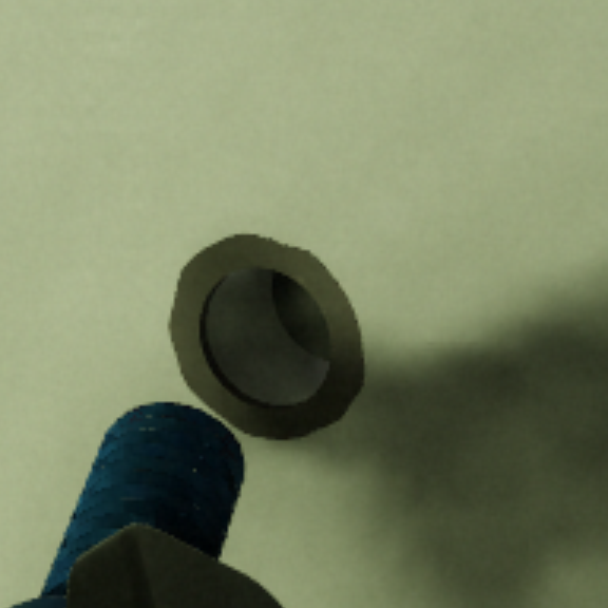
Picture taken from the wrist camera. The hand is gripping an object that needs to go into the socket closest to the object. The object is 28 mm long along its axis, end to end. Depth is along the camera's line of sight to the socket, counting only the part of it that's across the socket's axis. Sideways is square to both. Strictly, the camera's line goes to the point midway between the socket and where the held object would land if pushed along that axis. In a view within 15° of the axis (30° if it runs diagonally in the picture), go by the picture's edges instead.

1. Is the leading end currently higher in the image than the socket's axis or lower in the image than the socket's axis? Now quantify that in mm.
3.0 mm lower
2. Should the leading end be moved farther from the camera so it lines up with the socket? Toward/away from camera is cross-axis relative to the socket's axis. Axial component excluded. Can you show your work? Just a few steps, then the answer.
Leading end at (174, 457), socket at (264, 339)
Gap along the axis ≈ 9.0 mm
Pushed straight in, it lands at (246, 409)
Its miss has a component of 53.5 px farther from the camera
Scale that way ≈ 14.06 px/mm
Offset = 53.5 / 14.06 = 3.8 mm
=> No
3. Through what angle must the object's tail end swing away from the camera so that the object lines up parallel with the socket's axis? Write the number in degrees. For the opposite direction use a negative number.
4
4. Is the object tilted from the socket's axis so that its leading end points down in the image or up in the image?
Up
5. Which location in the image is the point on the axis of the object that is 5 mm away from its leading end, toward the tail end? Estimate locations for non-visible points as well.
(155, 509)
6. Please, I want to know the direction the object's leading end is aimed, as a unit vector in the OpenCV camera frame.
[0.20, -0.50, 0.84]
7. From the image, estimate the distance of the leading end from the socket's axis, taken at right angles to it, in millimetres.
4.8
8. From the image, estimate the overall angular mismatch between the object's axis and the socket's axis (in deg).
22
